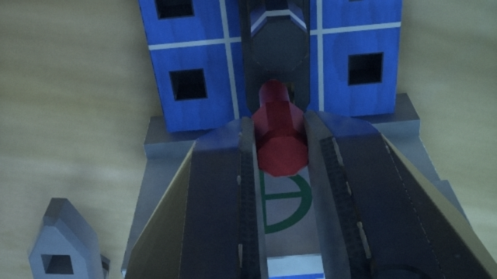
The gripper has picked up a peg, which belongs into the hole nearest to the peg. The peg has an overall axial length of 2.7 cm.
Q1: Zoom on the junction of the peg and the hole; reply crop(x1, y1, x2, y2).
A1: crop(200, 0, 360, 160)
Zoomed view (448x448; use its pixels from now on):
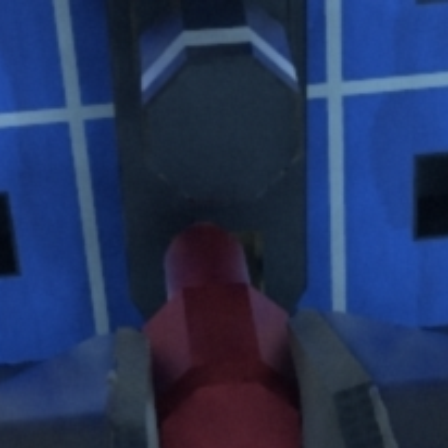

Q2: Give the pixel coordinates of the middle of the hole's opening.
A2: [217, 273]

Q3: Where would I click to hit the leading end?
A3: [201, 243]

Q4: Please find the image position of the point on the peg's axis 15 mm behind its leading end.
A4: [216, 343]

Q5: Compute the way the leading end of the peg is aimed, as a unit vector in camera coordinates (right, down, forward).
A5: [-0.03, -0.57, 0.82]

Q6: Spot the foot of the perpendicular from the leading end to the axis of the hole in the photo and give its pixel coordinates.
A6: [218, 280]

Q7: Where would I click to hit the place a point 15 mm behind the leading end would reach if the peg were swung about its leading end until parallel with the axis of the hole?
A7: [211, 344]

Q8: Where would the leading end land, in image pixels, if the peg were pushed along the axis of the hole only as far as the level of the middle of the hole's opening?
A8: [201, 236]

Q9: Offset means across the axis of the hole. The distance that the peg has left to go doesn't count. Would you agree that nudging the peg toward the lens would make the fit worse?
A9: Yes

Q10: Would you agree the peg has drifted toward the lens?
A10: Yes

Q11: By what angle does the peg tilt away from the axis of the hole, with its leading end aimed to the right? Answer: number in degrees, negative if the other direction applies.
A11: -1

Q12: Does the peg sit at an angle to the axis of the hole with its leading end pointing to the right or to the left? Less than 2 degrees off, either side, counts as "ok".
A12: ok

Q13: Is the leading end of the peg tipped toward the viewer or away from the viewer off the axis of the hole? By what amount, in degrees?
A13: 0 degrees

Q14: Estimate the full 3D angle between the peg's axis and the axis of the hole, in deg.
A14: 1 degree
